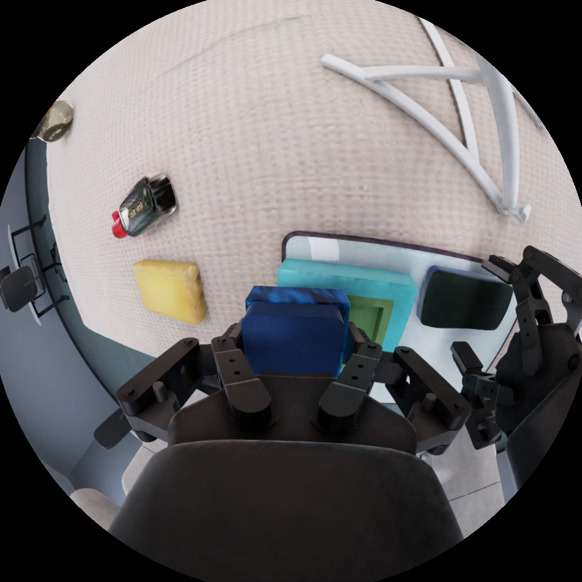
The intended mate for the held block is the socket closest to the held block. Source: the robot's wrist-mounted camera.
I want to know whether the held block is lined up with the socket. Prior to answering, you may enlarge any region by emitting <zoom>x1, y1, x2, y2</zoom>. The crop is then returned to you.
<zoom>130, 180, 380, 430</zoom>
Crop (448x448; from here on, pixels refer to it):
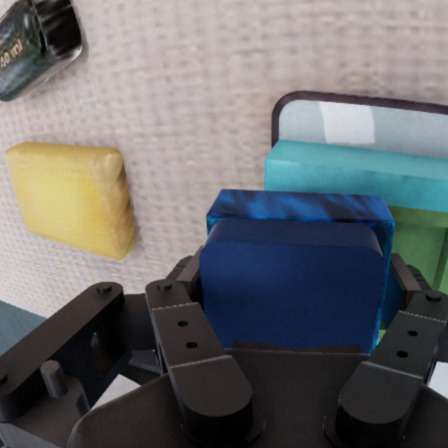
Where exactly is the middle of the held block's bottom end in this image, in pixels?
(300, 262)
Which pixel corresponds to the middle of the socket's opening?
(372, 280)
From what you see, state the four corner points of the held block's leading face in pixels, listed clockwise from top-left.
(220, 187), (388, 195), (366, 321), (226, 314)
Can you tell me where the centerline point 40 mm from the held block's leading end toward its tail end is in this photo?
(299, 323)
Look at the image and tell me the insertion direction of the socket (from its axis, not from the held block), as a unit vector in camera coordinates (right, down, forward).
[0.21, -0.44, 0.87]
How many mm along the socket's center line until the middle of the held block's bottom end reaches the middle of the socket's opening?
17.7 mm
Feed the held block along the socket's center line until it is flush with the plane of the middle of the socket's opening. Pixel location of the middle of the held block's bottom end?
(307, 239)
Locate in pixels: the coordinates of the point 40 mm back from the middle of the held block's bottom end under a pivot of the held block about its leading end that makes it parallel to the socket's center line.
(279, 328)
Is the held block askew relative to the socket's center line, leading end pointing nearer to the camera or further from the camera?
further
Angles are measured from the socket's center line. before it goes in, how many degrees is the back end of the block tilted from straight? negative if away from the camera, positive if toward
+6°
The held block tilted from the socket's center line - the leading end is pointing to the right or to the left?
left
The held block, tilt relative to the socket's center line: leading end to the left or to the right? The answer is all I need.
left
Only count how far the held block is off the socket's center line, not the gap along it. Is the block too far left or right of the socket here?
left
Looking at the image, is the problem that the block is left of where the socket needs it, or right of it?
It's left of it.
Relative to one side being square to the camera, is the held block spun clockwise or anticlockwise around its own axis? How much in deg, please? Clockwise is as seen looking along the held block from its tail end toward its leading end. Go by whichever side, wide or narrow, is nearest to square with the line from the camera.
clockwise, 2°
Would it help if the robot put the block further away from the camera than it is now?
Yes
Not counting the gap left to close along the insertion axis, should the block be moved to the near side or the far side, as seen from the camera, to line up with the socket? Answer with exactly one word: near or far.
far
